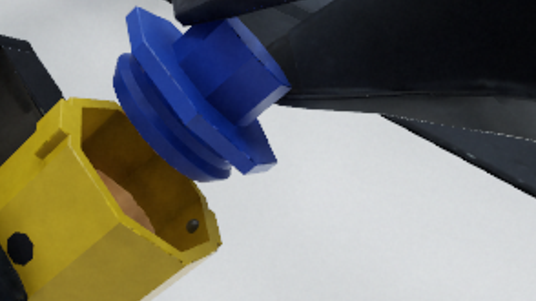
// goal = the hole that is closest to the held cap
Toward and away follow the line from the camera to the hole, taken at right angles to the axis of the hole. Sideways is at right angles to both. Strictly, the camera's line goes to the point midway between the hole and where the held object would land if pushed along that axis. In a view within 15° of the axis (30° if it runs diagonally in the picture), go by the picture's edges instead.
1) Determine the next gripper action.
Tilt the held cap's rear end 2° to the near side, pivoting on its leading end. Move the held cap 6.2 mm toward the bottom of the picture and 11.3 mm to the near side. Then slide it straight in.
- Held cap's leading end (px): [163, 126]
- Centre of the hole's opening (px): [147, 175]
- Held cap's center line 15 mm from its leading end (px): [209, 86]
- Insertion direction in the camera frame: [-0.71, 0.59, 0.39]
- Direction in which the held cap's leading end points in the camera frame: [-0.72, 0.60, 0.36]
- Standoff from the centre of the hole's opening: 6.9 mm
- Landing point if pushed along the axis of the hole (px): [144, 144]
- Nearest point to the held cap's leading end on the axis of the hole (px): [168, 157]
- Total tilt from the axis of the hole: 2°
